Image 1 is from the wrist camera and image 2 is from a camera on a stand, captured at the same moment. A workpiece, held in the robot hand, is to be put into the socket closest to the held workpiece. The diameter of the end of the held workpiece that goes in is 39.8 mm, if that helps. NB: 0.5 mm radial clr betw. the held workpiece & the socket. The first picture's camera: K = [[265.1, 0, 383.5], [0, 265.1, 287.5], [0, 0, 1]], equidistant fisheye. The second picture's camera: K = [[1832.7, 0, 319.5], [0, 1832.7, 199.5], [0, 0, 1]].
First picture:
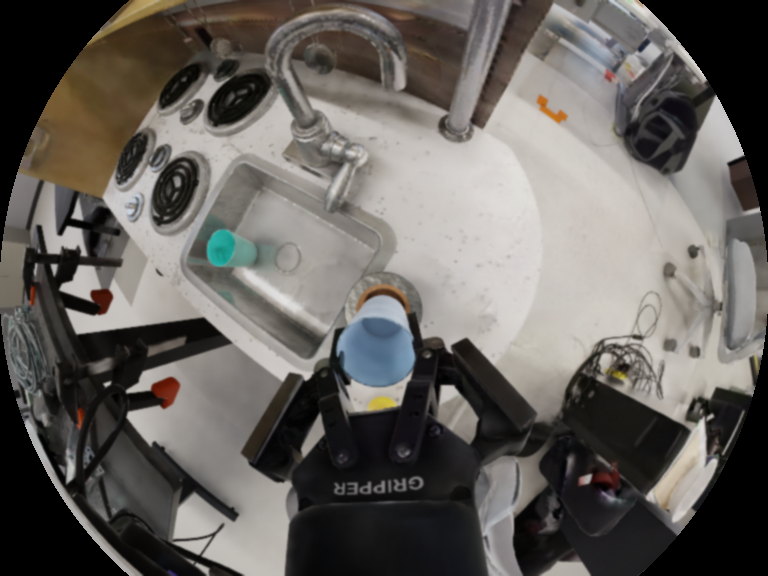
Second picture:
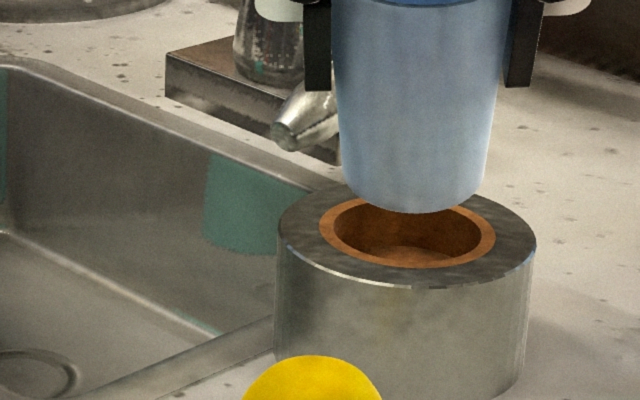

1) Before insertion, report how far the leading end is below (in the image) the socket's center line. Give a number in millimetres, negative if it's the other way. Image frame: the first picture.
3.6
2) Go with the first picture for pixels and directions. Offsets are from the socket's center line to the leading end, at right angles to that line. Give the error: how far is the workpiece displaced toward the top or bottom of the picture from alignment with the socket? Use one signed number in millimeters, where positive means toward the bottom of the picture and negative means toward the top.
+3.6 mm
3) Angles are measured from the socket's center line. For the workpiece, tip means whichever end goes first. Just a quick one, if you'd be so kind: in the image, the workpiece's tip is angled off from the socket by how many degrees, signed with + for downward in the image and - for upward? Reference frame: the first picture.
-14.4°
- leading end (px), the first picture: [382, 317]
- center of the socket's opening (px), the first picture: [383, 311]
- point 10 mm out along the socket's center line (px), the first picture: [382, 311]
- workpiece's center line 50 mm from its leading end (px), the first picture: [378, 342]
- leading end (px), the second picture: [412, 172]
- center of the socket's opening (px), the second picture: [407, 230]
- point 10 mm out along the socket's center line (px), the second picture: [409, 196]
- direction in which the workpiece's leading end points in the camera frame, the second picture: [0.00, 0.80, 0.61]
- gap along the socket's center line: 18.6 mm
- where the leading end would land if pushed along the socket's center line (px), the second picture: [407, 235]
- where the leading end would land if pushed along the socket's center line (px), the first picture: [383, 315]
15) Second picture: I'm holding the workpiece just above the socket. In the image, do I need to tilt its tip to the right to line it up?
No
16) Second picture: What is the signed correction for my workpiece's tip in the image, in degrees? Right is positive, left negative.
-1.8°
